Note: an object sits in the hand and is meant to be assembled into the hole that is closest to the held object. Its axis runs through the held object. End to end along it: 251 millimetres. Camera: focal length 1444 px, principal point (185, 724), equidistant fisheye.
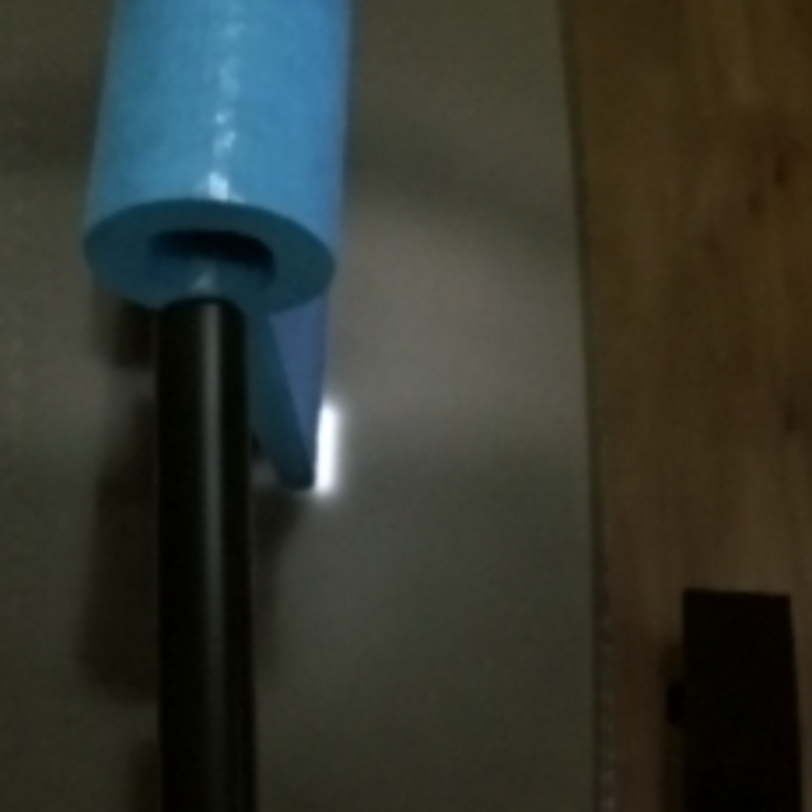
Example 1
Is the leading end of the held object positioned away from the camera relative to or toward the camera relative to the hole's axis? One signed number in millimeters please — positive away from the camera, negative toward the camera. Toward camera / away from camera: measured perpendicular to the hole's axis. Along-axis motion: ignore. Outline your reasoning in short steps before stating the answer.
Leading end at (200, 310), hole at (208, 262)
Gap along the axis ≈ 7.1 mm
Pushed straight in, it lands at (207, 238)
Its miss has a component of 24.5 px toward the camera
Scale that way ≈ 5.44 px/mm
Offset = 24.5 / 5.44 = 4.5 mm
=> -4.5
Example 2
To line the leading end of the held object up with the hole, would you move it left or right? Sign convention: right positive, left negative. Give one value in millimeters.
0.3
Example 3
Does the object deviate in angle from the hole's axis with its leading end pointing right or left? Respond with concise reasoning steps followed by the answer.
Leading end at (200, 310)
30 mm back along its center line: (206, 655)
If it were straight, that would be at (167, 654)
The difference has a component of 38.8 px right
At about 12.77 px/mm, that's 38.8 / 12.77 = 3.0 mm
Its back end leans asin(3.0 / 30) = 6° that way, so its leading end points left
=> left
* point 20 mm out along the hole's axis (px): (189, 469)
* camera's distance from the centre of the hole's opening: 13.1 cm
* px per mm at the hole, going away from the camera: 5.3
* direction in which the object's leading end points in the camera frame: [-0.01, -0.98, 0.18]
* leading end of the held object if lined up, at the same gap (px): (202, 333)
